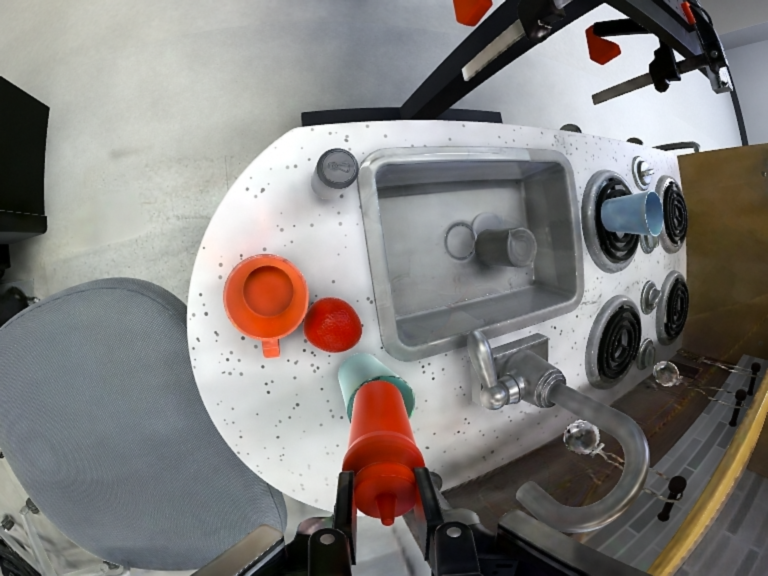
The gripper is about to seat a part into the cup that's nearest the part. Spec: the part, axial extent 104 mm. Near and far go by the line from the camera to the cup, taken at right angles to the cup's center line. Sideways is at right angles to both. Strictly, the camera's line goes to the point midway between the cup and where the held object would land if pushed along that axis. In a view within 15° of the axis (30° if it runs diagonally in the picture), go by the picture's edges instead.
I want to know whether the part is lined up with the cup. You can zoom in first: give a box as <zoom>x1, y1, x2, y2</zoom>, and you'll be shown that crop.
<zoom>270, 290, 510, 530</zoom>
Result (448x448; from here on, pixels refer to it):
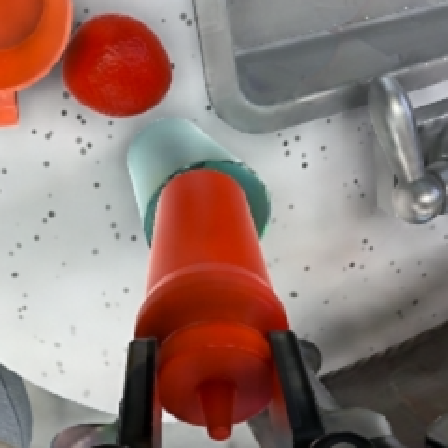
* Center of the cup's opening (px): (209, 219)
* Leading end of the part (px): (202, 208)
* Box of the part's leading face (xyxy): [157, 167, 247, 246]
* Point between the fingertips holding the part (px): (214, 365)
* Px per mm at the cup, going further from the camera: 2.3
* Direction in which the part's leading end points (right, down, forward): [-0.05, -0.14, 0.99]
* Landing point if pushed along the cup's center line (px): (195, 197)

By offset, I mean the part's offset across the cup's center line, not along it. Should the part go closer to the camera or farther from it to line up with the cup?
Farther
